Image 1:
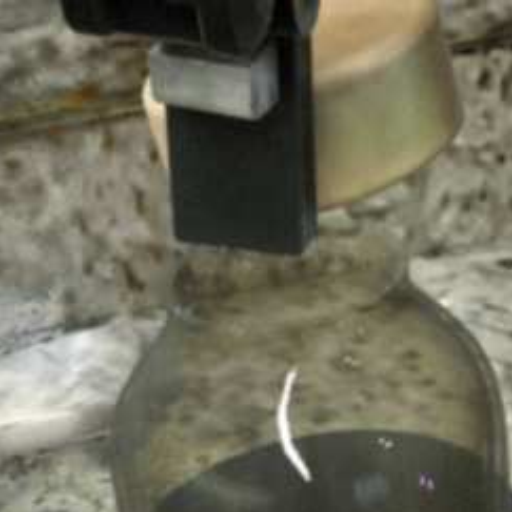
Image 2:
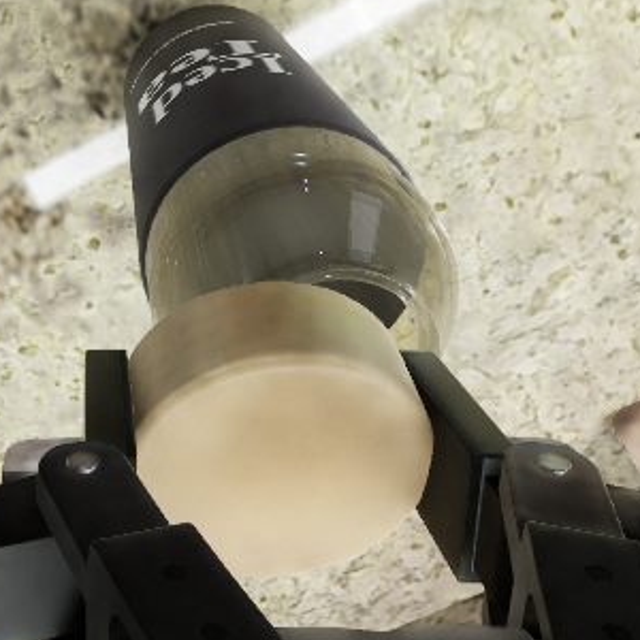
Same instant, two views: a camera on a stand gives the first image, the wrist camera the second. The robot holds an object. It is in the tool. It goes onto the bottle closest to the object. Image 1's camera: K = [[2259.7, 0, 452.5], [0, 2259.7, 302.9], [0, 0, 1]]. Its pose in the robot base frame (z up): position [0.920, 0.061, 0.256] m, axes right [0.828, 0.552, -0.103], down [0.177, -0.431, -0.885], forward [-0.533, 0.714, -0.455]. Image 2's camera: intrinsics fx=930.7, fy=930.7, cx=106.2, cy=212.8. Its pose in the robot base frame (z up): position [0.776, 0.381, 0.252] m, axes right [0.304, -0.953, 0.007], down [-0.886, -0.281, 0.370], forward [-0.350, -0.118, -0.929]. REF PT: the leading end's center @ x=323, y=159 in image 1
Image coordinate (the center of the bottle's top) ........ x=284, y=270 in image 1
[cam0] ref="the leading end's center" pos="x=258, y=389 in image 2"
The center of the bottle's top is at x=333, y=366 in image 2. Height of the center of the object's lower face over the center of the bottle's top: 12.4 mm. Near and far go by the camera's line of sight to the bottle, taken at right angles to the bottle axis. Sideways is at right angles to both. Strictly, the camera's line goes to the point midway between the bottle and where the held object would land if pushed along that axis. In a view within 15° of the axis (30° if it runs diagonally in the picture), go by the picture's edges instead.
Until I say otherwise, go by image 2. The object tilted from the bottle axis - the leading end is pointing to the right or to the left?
Right
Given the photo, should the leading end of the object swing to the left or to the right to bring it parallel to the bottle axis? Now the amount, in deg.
Left, 3°
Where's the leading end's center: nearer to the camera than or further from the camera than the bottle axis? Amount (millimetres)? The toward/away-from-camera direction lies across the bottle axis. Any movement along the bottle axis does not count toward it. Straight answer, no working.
Nearer, 8.6 mm
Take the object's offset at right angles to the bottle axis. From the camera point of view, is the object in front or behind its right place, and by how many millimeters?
In front, 8.6 mm
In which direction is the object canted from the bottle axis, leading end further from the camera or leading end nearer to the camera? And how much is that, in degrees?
Nearer, 9°
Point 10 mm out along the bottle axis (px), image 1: x=276, y=215
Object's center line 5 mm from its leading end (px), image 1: x=314, y=132
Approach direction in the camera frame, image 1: [0.10, 0.88, 0.45]
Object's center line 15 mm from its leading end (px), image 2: x=272, y=451
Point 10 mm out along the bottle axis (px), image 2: x=345, y=395
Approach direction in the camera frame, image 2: [-0.01, -0.37, 0.93]
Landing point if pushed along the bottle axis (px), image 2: x=248, y=354
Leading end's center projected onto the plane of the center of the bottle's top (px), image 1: x=333, y=226
